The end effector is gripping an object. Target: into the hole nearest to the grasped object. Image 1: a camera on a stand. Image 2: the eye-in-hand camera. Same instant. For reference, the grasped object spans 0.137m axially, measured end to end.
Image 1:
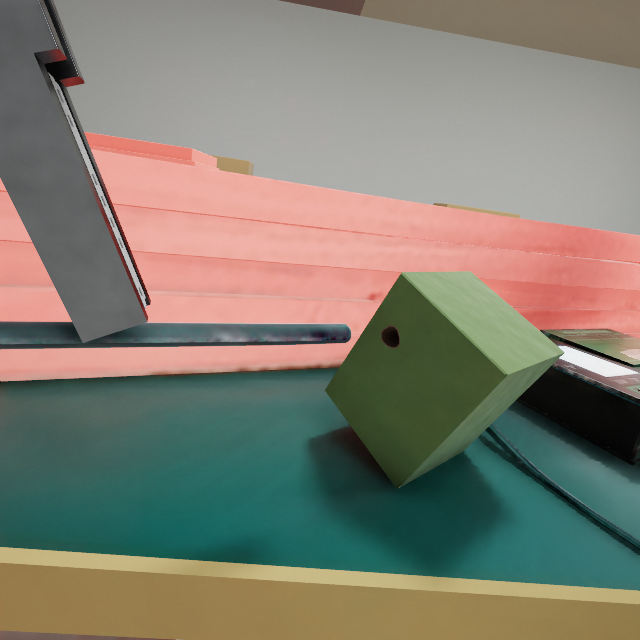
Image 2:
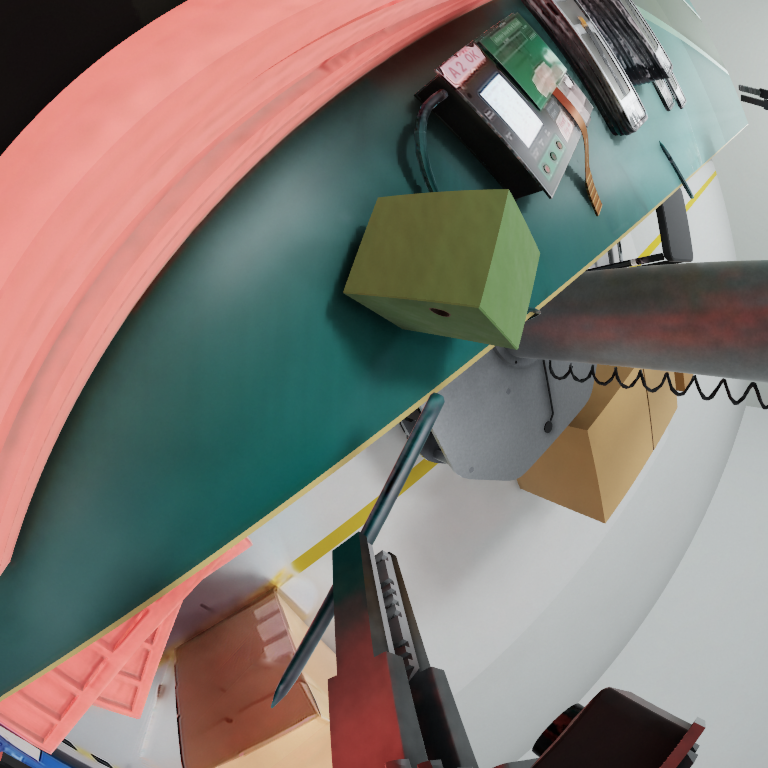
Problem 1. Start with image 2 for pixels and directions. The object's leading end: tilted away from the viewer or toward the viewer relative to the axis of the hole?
Away
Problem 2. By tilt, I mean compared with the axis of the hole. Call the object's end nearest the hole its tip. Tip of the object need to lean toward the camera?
Yes
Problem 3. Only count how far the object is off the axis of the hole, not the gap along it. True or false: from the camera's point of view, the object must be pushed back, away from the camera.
True
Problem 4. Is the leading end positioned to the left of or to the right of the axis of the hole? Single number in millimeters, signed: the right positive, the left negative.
8.1
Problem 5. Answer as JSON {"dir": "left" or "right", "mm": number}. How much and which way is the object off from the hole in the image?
{"dir": "right", "mm": 8.1}
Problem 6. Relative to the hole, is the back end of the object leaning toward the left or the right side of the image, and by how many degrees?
Toward the left side, 9 degrees
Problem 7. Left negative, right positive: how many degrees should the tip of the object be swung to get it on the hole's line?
-9°
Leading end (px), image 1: (347, 333)
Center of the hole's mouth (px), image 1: (390, 337)
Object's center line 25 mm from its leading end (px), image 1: (265, 333)
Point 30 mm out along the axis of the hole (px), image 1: (326, 349)
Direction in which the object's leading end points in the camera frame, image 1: [0.84, 0.01, 0.54]
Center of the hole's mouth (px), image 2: (439, 312)
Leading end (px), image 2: (439, 395)
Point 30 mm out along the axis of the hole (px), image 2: (414, 393)
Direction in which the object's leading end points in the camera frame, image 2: [0.45, -0.88, 0.17]
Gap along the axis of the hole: 28.0 mm
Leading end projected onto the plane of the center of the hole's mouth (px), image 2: (462, 317)
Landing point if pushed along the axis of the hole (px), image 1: (407, 324)
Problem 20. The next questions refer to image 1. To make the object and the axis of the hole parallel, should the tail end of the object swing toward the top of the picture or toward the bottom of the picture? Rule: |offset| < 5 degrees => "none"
Down
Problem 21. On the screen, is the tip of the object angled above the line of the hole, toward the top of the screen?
No
